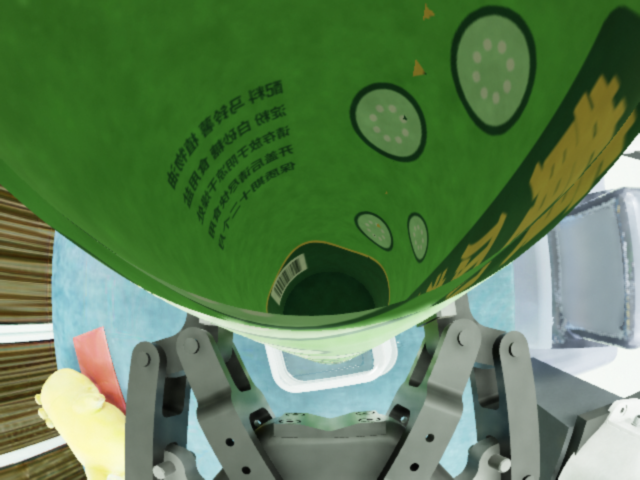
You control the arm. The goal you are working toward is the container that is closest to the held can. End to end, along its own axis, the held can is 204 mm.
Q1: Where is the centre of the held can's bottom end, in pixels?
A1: [329, 316]
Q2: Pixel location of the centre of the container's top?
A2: [312, 316]
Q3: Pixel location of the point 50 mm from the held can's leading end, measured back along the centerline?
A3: [328, 299]
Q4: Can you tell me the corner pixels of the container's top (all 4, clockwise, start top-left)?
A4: [247, 257], [349, 230], [383, 376], [278, 392]
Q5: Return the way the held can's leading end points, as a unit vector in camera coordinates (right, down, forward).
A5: [0.05, 0.44, 0.90]
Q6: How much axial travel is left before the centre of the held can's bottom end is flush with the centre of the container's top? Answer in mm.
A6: Can't tell exactly when looking along the axis: probably 0 to 23 mm. A look from the side would help.
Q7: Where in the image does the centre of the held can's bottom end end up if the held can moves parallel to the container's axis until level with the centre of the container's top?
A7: [333, 314]
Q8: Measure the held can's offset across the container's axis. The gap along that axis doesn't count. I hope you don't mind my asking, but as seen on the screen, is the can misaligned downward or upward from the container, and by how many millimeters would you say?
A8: Upward, 2.5 mm
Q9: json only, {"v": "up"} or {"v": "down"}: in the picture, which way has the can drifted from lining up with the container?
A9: {"v": "up"}
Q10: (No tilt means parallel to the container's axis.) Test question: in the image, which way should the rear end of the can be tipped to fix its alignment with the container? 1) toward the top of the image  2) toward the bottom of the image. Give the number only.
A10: 2
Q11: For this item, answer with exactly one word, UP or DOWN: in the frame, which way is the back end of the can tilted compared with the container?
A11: UP
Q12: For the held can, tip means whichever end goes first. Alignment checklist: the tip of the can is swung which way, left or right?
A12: left
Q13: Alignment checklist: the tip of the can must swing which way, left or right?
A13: right
